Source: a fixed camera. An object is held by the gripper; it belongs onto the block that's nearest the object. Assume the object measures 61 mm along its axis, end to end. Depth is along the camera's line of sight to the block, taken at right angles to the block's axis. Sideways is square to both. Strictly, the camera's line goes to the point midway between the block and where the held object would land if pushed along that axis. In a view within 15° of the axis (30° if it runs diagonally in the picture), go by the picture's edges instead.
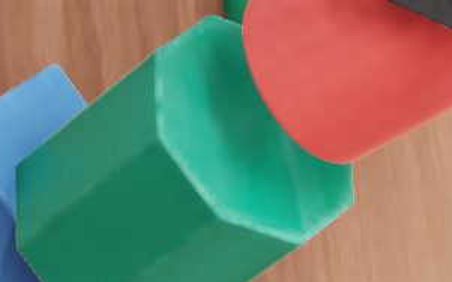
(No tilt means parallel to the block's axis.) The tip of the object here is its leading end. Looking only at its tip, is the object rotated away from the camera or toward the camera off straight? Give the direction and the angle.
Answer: Toward the camera, 9°

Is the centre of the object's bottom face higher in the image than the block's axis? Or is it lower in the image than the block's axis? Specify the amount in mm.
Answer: Higher, 1.5 mm

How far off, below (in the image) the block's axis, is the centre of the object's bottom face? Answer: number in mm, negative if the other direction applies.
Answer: -1.5

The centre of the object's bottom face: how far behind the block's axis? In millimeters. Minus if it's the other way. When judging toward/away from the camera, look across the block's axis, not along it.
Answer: -0.4

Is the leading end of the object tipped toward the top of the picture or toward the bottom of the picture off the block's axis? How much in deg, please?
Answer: Up, 7°

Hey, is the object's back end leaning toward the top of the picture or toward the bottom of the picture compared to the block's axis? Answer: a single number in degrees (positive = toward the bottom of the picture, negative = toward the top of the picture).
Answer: 7

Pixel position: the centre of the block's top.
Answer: (257, 126)

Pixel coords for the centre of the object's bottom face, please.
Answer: (306, 76)

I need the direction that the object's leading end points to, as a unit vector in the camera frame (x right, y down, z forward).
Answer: [-0.75, 0.39, 0.54]

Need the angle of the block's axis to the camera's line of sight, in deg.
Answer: 49°

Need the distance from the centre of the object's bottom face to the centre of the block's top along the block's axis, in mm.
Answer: 14.3 mm

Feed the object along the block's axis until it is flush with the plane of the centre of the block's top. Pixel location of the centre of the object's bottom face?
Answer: (250, 119)
